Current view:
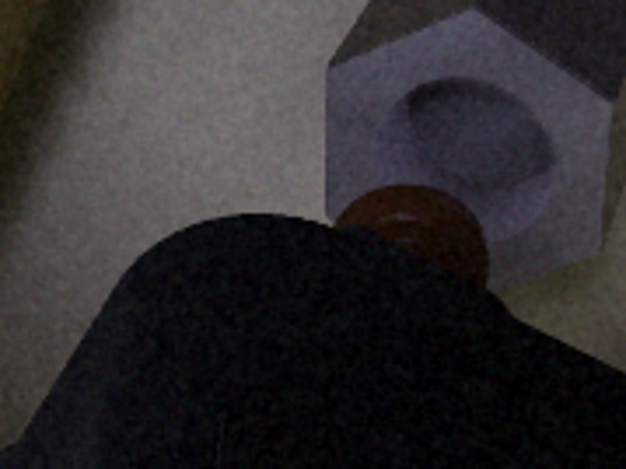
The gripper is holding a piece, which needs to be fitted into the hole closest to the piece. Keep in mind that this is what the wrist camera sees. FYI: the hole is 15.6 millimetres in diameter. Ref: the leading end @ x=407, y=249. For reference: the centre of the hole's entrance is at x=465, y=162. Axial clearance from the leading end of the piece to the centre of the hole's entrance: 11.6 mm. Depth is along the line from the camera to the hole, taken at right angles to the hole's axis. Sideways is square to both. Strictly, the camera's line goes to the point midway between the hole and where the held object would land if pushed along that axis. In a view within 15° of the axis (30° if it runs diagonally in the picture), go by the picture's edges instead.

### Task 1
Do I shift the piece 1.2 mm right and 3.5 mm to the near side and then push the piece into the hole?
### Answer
No. Tilt the piece's back end 15° left, pivoting on its leading end. Then make that move, and push it straight in.

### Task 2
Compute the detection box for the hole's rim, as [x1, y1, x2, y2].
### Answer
[376, 78, 555, 243]

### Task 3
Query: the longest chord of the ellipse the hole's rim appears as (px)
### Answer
183 px

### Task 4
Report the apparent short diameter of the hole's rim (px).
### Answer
162 px

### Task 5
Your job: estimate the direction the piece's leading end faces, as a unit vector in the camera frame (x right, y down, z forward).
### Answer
[-0.05, -0.58, 0.81]

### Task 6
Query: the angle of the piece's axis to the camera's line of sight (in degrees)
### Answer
33°

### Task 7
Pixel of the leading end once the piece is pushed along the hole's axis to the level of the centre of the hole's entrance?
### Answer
x=436, y=189
